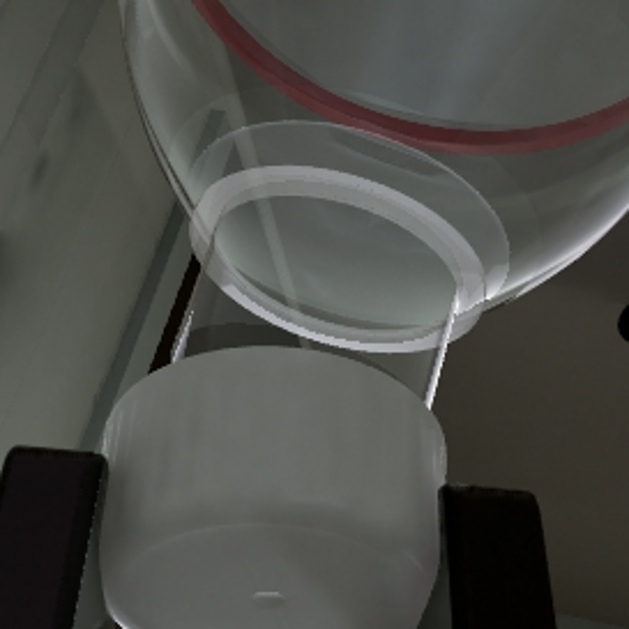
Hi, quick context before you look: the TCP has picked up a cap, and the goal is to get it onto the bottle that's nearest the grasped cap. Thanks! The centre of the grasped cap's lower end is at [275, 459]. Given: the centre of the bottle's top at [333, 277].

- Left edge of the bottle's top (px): [187, 230]
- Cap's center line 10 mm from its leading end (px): [269, 566]
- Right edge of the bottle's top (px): [479, 323]
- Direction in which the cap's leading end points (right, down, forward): [0.02, -0.81, 0.58]
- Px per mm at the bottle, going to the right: 10.6
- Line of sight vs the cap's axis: 55°
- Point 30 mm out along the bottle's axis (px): [241, 572]
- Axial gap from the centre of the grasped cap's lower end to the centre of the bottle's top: 22 mm
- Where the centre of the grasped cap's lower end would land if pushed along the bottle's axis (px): [345, 237]
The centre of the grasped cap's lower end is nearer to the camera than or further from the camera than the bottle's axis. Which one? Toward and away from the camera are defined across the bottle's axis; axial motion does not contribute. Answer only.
Nearer
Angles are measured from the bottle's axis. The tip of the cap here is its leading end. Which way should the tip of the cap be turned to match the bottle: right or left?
Right
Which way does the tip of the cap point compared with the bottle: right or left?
Left
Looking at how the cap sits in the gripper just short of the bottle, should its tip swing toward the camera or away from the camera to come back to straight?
Its tip should swing 15° toward the camera.
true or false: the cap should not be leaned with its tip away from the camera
true
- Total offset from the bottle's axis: 7 mm
